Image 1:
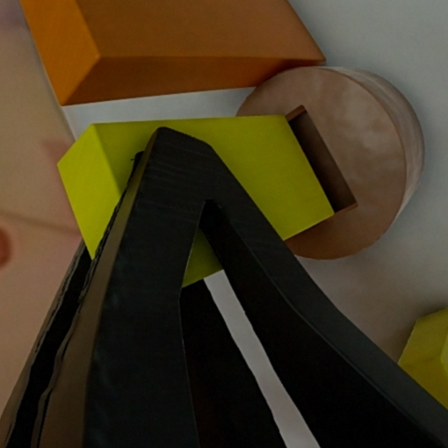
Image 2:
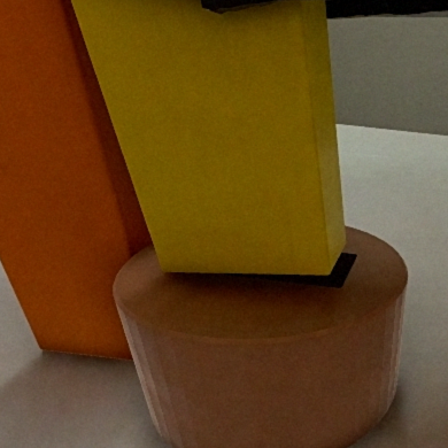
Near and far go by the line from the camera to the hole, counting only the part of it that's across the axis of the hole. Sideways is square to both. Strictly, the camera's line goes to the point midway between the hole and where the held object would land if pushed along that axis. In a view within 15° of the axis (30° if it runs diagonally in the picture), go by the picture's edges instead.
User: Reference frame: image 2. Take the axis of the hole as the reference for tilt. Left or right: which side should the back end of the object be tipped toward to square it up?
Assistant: Right
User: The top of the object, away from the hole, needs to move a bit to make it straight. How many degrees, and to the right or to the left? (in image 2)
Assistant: 5.0° to the right
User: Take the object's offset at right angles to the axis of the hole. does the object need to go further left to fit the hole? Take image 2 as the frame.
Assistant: no
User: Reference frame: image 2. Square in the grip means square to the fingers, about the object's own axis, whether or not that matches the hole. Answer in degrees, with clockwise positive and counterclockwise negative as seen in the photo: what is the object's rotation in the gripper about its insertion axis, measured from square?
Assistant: +5.7°
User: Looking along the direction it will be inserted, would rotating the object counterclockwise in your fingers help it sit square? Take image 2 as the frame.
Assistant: Yes
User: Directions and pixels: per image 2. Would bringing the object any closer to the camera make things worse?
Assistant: Yes
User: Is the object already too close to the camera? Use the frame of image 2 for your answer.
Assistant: Yes
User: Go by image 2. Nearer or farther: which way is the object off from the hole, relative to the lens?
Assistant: Nearer
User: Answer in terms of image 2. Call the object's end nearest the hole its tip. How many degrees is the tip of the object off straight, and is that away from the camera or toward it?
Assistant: 2.0°, toward the camera
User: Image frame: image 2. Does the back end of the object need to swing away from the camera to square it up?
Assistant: No
